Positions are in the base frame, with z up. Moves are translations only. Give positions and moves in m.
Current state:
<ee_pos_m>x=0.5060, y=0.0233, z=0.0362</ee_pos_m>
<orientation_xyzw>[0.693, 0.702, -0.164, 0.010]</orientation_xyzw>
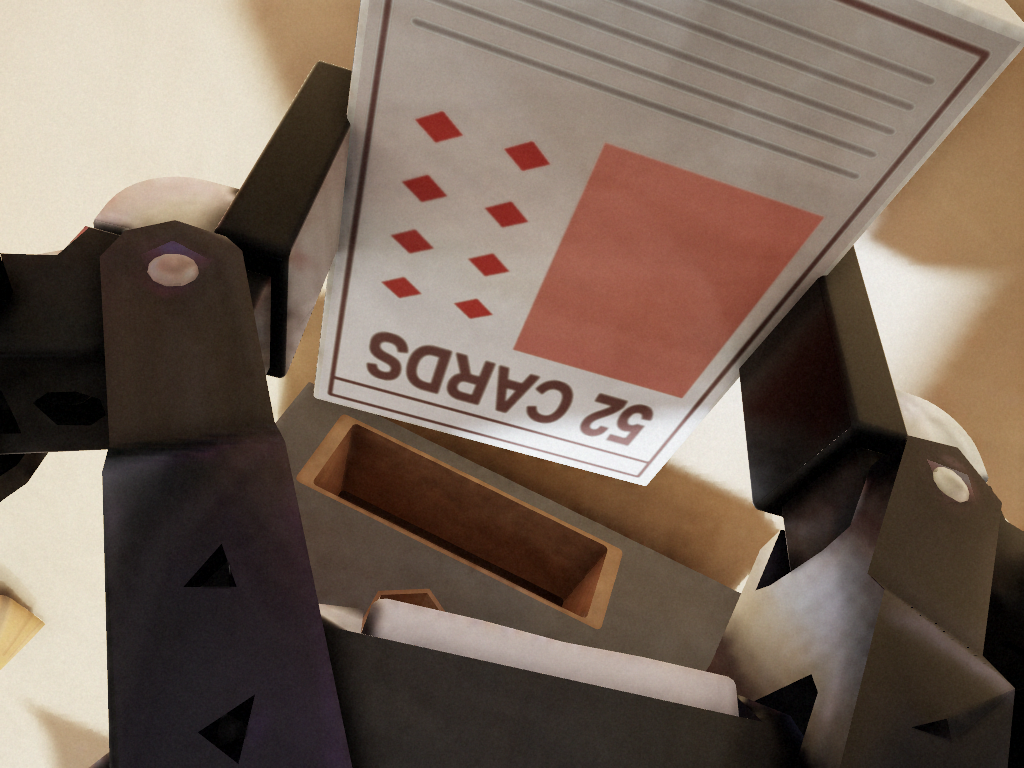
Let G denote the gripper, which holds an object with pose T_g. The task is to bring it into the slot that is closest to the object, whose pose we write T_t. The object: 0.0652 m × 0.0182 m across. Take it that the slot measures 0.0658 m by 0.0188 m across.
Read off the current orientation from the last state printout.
[0.693, 0.702, -0.164, 0.010]
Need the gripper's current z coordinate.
0.0362
